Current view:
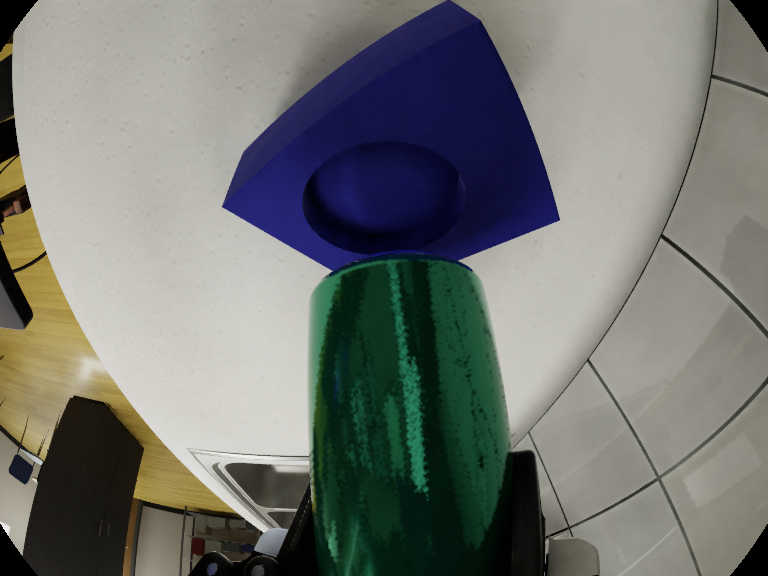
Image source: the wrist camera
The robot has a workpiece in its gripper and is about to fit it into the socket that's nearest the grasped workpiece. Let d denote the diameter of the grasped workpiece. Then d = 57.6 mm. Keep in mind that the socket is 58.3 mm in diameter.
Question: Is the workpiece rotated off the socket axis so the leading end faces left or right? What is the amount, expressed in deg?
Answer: 1° left

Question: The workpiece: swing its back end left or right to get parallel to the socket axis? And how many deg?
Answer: 1° left

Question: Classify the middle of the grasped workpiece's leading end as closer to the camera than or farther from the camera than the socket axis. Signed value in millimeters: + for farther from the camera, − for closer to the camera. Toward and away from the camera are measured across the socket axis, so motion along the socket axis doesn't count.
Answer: +10.6

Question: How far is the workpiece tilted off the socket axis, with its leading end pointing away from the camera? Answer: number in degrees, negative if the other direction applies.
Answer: -2

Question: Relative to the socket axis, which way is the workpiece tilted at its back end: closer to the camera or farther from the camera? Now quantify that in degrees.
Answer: 2° farther

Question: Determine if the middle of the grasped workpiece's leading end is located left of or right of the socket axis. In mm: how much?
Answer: 1.6 mm right

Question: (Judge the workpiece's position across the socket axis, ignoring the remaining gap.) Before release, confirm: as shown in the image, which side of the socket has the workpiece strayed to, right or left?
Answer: Right

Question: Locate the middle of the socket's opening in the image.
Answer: [384, 208]

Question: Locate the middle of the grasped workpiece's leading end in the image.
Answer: [395, 287]

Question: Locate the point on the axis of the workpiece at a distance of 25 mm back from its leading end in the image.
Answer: [402, 360]

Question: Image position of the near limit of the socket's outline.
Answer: [378, 141]

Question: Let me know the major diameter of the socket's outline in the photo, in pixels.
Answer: 163

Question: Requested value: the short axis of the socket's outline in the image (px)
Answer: 113

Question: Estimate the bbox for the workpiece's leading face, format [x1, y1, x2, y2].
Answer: [324, 247, 466, 314]

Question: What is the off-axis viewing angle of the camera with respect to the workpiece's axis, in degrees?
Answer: 63

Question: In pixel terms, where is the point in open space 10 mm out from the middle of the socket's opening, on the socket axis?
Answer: [386, 230]

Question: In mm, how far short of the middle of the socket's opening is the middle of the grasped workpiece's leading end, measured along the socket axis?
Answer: 26.4 mm

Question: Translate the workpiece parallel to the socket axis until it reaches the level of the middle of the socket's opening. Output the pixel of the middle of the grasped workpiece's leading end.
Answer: [390, 227]

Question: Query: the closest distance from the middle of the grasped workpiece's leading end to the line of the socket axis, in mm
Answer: 10.7
